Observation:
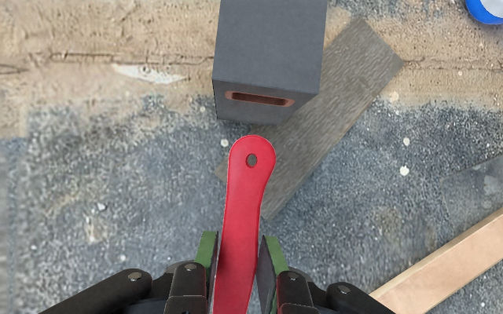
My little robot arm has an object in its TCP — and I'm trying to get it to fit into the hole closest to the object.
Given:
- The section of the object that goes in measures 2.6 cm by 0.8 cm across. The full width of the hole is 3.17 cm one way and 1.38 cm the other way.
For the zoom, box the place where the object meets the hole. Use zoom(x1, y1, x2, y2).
zoom(140, 24, 430, 314)
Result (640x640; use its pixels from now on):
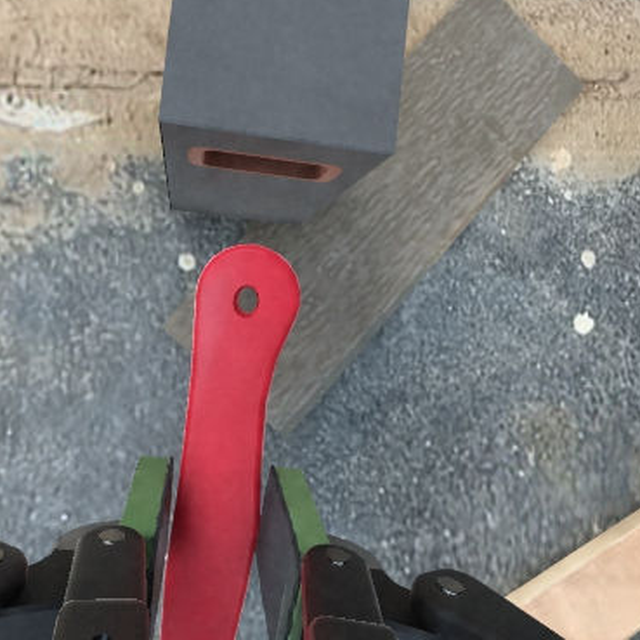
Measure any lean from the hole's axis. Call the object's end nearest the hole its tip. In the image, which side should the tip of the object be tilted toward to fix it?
Left
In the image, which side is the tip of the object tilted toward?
Right
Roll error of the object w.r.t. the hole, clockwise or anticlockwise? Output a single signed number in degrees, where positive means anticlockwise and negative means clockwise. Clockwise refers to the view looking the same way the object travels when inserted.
12
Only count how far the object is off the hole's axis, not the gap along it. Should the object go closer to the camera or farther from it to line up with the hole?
Farther
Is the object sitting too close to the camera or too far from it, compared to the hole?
Too close
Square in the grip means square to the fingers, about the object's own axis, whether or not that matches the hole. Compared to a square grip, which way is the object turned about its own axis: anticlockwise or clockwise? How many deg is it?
Anticlockwise, 10°
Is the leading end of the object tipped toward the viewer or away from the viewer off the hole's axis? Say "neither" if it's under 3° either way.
Toward
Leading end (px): (256, 244)
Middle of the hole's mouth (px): (263, 165)
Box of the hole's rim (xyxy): [200, 149, 331, 180]
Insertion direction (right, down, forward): [0.11, -0.99, 0.05]
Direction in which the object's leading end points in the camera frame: [0.14, -0.99, -0.06]
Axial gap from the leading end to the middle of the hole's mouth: 0.0207 m
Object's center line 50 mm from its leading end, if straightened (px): (234, 448)
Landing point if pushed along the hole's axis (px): (264, 162)
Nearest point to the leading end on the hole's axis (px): (255, 246)
